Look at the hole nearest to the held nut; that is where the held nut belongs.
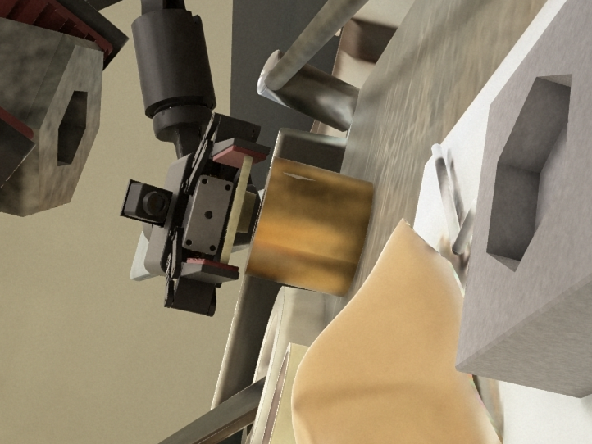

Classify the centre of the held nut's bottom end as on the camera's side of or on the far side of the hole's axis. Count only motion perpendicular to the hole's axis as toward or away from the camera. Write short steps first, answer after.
Leading end at (72, 128), hole at (526, 169)
Gap along the axis ≈ 77.3 mm
Pushed straight in, it lands at (496, 236)
Its miss has a component of 10.9 px away from the camera
Scale that way ≈ 1.58 px/mm
Offset = 10.9 / 1.58 = 6.9 mm
=> Far side

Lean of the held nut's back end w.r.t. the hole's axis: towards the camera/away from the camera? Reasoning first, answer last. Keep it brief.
If it were straight, the held nut would be seen about 100° from end-on
It's seen about 106° from end-on
Its back end leans 106 - 100 = 6° away from the camera, so its leading end points towards the camera
=> Away

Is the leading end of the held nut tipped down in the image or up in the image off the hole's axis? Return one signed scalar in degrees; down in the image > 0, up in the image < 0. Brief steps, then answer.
Leading end at (72, 128)
10 mm back along its center line: (13, 113)
If it were straight, that would be at (11, 112)
The difference has a component of 0.8 px down in the image
At about 5.93 px/mm, that's 0.8 / 5.93 = 0.1 mm
Its back end leans asin(0.1 / 10) = 1° that way, so its leading end points up in the image
=> -1

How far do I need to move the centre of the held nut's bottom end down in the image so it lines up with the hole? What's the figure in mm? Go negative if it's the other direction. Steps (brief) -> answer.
Leading end at (72, 128), hole at (526, 169)
Gap along the axis ≈ 77.3 mm
Pushed straight in, it lands at (496, 236)
Its miss has a component of 72.5 px down in the image
Scale that way ≈ 5.47 px/mm
Offset = 72.5 / 5.47 = 13.3 mm
=> -13.3
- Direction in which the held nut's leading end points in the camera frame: [0.97, 0.24, 0.09]
